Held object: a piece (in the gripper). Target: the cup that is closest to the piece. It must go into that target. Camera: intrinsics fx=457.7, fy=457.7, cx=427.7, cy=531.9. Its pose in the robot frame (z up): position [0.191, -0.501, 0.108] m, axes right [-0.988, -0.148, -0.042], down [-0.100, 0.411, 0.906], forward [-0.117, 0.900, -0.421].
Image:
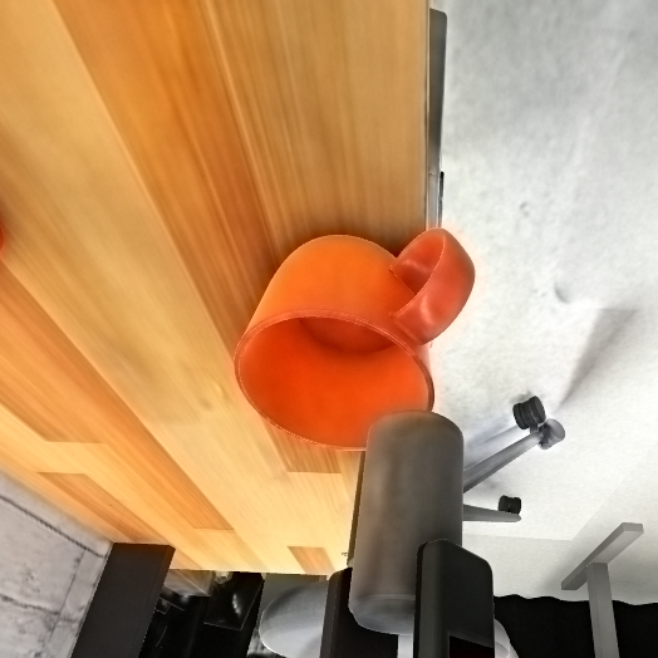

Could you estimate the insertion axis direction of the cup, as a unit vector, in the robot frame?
[0.00, 0.00, -1.00]
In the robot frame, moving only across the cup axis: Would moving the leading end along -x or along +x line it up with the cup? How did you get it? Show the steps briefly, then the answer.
Move right ≈ -24.5 mm, along [-1.00, 0.02, 0.00]
Move to the far side ≈ 0.3 mm, along [0.02, 1.00, 0.00]
x: -24.5 × -1.0 + 0.3 × 0.02 = 24.5 mm
So: +x
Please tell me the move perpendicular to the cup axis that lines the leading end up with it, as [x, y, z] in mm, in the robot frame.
[24.5, -0.3, 0.0]
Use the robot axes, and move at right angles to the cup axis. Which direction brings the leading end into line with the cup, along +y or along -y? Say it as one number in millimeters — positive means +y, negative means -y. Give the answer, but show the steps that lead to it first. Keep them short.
Move right ≈ -24.5 mm, along [-1.00, 0.02, 0.00]
Move to the far side ≈ 0.3 mm, along [0.02, 1.00, 0.00]
y: -24.5 × 0.02 + 0.3 × 1.0 = -0.2 mm
So: -0.2
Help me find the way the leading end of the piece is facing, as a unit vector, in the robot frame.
[0.00, 0.00, -1.00]
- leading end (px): (416, 439)
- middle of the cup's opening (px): (337, 394)
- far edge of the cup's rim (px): (337, 447)
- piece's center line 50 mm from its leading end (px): (405, 605)
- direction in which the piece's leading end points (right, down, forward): [0.04, -0.91, 0.42]
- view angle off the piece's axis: 54°
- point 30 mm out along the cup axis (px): (323, 481)
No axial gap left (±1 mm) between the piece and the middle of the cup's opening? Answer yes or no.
no
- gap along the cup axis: 12.3 mm
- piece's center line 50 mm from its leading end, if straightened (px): (405, 605)
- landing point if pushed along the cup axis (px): (418, 406)
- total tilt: 0°
